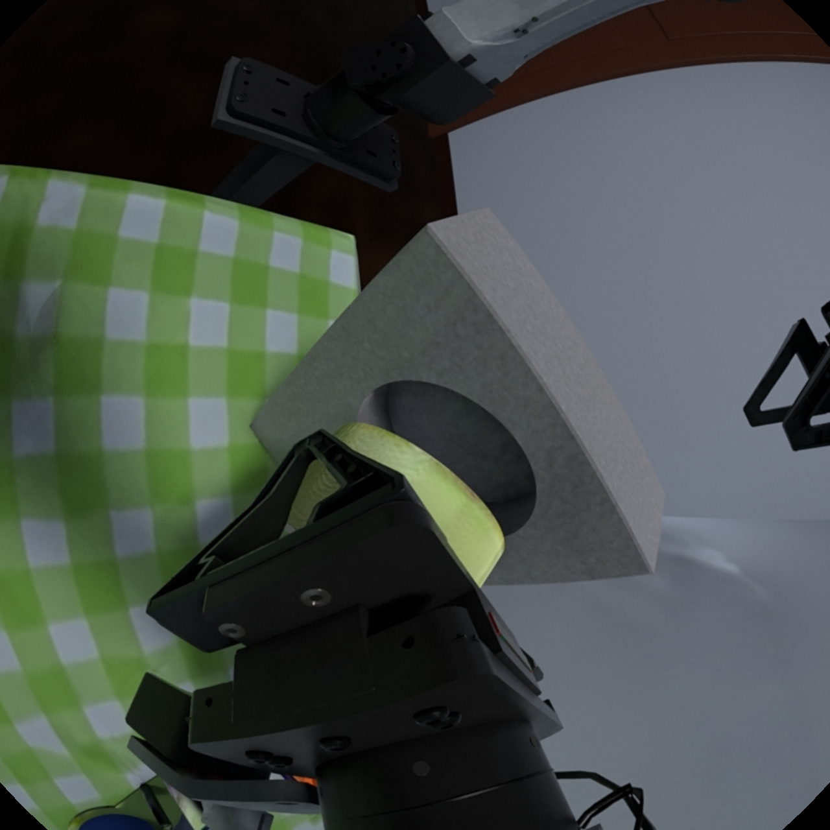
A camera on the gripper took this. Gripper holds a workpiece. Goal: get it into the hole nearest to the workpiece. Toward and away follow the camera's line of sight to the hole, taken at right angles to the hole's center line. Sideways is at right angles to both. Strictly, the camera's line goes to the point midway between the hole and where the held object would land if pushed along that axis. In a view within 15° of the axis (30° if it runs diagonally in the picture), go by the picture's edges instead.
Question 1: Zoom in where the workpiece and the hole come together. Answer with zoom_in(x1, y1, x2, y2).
zoom_in(250, 210, 650, 610)
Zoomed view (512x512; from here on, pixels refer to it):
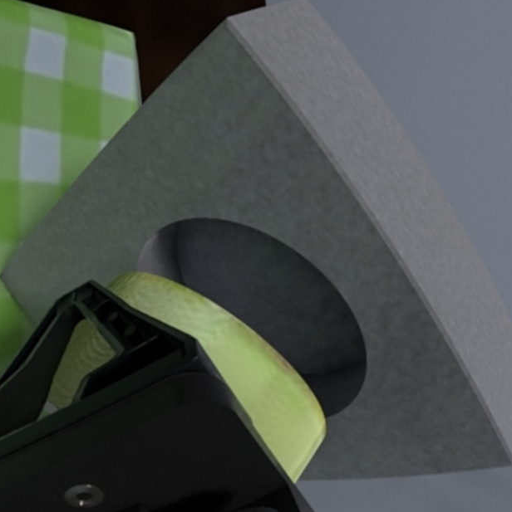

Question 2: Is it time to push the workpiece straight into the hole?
Not yet. Tilt the workpiece's back end 13 deg closer to the camera, pivoting on its leading end. Move the workpiece 4.8 mm closer to the camera. Then push it straight in.
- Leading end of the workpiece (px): (210, 368)
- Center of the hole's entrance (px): (240, 333)
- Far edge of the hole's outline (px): (200, 384)
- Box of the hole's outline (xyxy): [136, 218, 367, 421]
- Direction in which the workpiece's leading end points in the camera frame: [0.58, -0.66, 0.48]
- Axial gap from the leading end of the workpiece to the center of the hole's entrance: 14.7 mm
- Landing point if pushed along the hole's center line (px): (233, 338)
